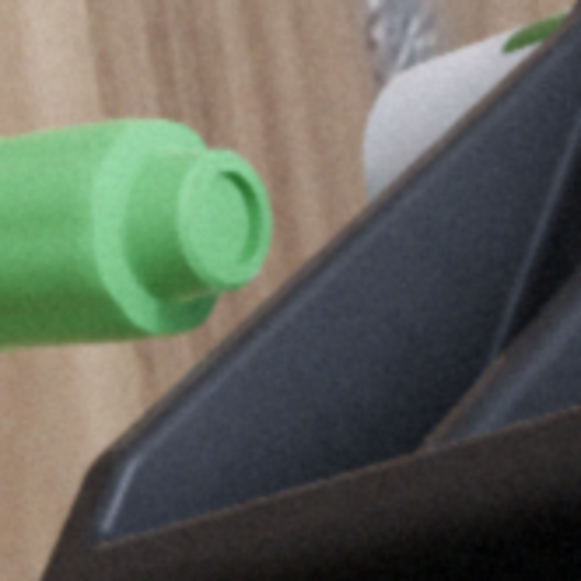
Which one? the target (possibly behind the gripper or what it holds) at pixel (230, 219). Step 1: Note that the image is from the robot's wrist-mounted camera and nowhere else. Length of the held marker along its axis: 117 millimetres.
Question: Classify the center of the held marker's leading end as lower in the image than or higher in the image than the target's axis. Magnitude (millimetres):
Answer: 1.2 mm higher
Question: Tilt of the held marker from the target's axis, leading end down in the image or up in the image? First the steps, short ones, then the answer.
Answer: Leading end at [449, 178]
10 mm back along its center line: [540, 150]
If it were straight, that would be at [562, 165]
The difference has a component of 17.4 px up in the image
At about 14.29 px/mm, that's 17.4 / 14.29 = 1.2 mm
Its tail end leans asin(1.2 / 10) = 7° that way, so its leading end points down in the image
Final answer: down
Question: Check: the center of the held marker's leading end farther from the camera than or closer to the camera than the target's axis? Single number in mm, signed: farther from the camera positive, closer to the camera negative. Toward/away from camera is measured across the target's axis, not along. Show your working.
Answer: Leading end at [449, 178], target at [230, 219]
Gap along the axis ≈ 14.6 mm
Pushed straight on, it lands at [298, 195]
Its miss has a component of 69.5 px farther from the camera
Scale that way ≈ 8.52 px/mm
Offset = 69.5 / 8.52 = 8.2 mm
Final answer: 8.2
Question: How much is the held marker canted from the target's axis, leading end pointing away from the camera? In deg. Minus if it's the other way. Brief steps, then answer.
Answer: If it were straight, the held marker would be seen about 54° from end-on
It's seen about 42° from end-on
Its tail end leans 54 - 42 = 12° closer to the camera, so its leading end points farther from the camera
Final answer: 12
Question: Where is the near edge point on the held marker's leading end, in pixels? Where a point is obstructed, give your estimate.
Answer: [360, 191]
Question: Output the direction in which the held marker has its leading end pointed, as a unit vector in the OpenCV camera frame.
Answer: [-0.60, 0.33, 0.73]
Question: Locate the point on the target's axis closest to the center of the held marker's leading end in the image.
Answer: [384, 202]
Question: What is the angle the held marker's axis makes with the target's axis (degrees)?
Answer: 14
